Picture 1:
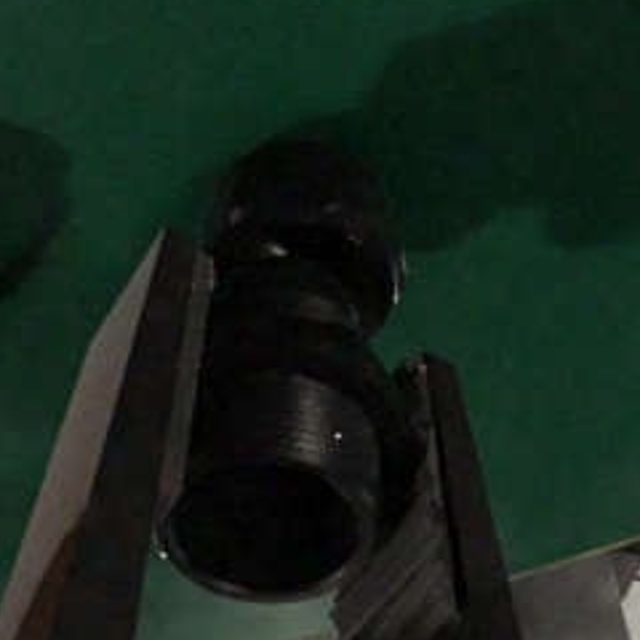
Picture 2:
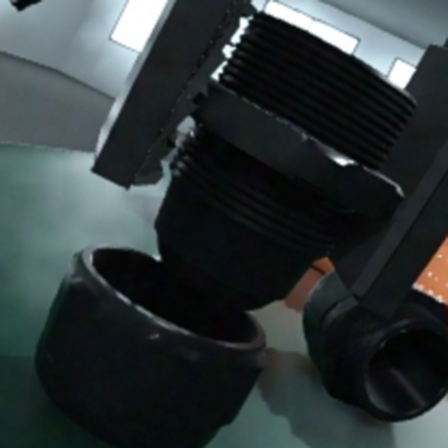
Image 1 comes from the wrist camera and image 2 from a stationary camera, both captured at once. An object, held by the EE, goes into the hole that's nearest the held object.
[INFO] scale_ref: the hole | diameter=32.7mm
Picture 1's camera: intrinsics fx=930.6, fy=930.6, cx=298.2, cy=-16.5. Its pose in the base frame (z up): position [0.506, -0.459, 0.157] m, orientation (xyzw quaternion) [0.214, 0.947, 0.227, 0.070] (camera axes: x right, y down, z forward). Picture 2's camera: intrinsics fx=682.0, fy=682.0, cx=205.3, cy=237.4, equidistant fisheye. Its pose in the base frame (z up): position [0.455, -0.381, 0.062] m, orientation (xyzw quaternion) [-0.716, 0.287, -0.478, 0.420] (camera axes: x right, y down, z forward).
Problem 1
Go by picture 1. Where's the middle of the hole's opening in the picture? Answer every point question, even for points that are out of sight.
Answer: [297, 291]
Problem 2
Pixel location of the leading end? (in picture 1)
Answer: [281, 299]
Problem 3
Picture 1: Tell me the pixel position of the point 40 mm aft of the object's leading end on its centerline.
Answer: [267, 496]
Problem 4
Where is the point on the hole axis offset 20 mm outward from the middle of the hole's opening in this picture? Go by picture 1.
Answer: [293, 379]
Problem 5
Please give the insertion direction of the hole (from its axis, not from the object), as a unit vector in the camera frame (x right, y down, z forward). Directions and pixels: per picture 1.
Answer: [0.03, -0.46, 0.89]
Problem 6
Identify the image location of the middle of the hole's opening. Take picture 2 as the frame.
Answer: [175, 292]
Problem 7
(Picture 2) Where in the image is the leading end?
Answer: [208, 279]
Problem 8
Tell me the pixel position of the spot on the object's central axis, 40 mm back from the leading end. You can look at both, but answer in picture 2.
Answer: [320, 83]
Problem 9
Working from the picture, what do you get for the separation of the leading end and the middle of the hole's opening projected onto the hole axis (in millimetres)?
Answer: 5.3 mm
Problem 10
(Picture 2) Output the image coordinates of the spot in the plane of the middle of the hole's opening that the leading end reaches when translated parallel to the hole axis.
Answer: [196, 304]
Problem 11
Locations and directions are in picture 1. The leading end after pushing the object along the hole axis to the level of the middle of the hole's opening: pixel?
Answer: [283, 278]
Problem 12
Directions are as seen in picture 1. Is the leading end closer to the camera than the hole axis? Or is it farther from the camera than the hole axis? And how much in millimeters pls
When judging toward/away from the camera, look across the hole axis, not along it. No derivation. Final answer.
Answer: closer, 3.2 mm
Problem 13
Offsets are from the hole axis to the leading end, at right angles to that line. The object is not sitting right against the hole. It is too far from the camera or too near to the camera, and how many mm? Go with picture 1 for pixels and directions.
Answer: Too near to the camera, by 3.2 mm.
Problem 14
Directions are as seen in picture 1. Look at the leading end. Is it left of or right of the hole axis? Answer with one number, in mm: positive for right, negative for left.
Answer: -2.9
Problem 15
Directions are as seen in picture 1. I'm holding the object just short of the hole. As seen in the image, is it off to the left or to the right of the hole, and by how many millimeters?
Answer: To the left, 2.9 mm
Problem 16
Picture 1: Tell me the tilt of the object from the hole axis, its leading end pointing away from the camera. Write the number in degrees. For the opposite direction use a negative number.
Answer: +4
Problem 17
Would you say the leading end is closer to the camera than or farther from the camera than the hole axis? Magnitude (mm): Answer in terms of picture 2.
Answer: closer, 0.4 mm
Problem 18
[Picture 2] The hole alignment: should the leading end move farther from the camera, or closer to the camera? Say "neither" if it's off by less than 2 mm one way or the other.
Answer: neither
